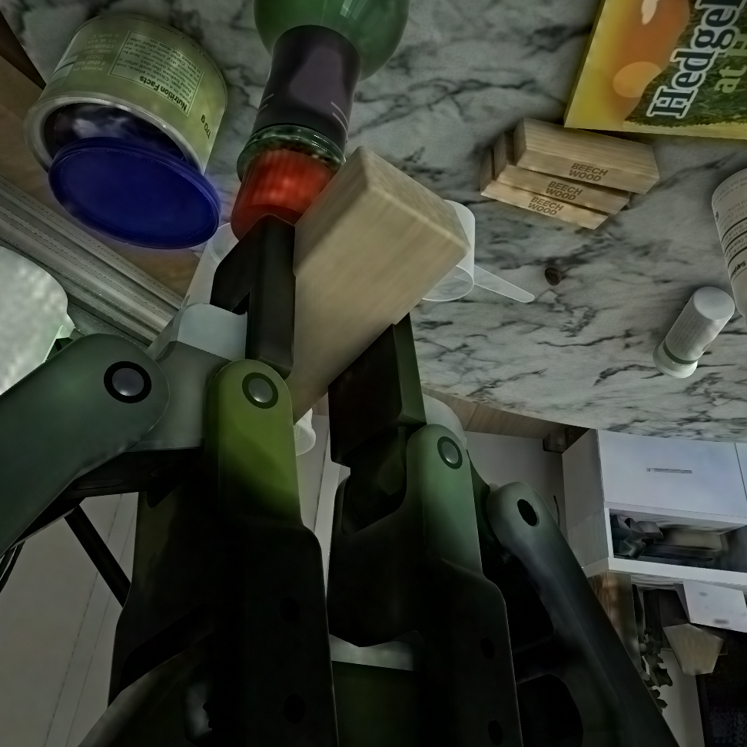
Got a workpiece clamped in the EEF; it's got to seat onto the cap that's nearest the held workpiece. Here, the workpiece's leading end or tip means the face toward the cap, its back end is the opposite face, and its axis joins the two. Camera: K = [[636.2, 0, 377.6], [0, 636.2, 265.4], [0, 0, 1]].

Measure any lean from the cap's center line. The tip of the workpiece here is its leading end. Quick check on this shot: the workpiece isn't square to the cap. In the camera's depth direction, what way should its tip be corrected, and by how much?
Toward the camera, 21°
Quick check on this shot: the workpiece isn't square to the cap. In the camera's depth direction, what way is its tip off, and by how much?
Away from the camera, 21°
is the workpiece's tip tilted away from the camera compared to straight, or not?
yes
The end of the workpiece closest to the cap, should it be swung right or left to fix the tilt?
It should be swung right.
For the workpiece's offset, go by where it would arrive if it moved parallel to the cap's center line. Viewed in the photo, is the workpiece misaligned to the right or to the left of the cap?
Right
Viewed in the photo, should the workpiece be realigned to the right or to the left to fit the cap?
Left
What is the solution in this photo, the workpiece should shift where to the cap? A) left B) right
A
